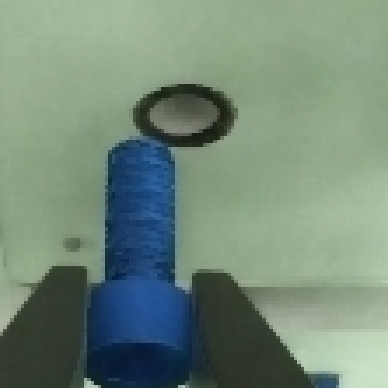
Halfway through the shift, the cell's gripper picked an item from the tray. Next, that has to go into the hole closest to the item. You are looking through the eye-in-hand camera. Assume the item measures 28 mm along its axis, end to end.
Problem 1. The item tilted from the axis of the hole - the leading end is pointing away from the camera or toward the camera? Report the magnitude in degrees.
0°

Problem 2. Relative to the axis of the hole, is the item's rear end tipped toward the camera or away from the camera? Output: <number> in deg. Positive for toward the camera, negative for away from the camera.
0

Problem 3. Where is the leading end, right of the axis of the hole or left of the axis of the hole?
left

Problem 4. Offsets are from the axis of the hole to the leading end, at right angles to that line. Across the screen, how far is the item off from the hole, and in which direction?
5.4 mm to the left

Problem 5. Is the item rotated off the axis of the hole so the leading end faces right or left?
right

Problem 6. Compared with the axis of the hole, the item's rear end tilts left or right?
left

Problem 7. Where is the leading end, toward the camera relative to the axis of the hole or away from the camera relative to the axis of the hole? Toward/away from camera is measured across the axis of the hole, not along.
toward

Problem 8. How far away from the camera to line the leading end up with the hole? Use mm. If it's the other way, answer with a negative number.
+4.4
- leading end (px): (141, 158)
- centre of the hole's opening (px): (184, 117)
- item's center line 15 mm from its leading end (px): (139, 266)
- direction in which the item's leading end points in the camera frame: [0.01, -0.84, 0.55]
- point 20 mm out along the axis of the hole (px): (191, 253)
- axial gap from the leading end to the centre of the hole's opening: 9.3 mm
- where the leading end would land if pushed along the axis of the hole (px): (139, 96)
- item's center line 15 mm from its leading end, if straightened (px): (144, 267)
